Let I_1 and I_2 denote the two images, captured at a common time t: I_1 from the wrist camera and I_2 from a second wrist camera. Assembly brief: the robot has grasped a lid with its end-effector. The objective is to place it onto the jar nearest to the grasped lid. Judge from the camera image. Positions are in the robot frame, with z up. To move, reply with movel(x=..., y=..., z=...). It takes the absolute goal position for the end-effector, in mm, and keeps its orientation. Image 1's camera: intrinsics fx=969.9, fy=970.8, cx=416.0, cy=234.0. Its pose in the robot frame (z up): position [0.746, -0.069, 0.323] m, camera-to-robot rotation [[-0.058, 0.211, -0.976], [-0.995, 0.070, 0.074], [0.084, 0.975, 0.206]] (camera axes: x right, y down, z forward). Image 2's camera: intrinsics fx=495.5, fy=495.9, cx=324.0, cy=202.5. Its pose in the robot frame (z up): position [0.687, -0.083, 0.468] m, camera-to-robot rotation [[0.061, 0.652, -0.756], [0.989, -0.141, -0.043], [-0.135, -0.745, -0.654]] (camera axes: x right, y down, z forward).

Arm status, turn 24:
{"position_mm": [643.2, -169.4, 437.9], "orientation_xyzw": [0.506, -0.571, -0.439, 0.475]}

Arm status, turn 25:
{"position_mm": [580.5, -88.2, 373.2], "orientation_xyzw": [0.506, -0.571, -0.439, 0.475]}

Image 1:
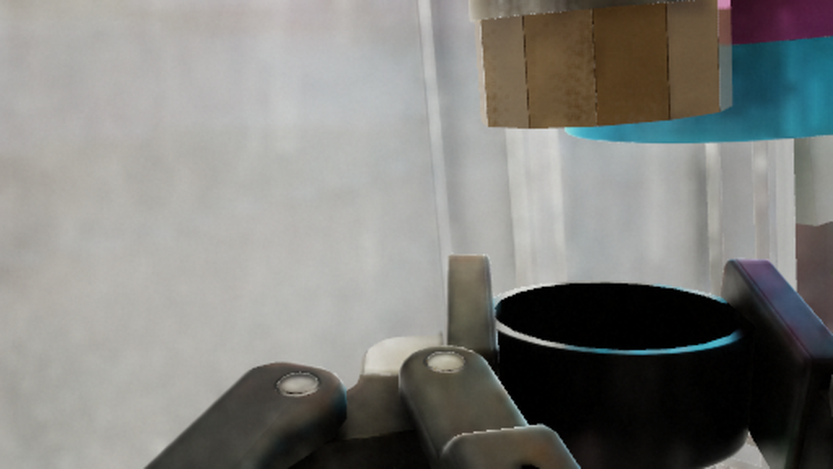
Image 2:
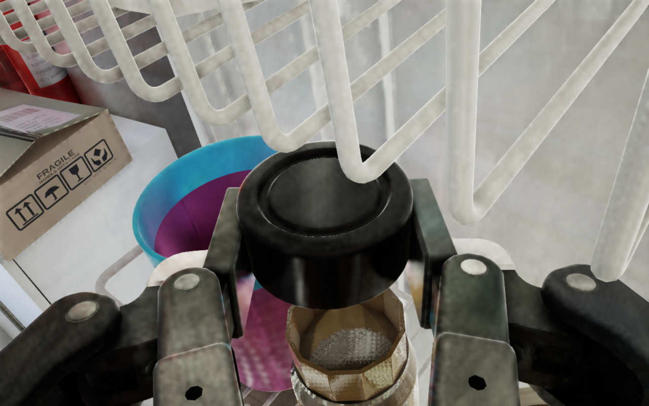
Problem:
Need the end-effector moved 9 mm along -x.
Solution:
movel(x=571.5, y=-88.2, z=373.2)
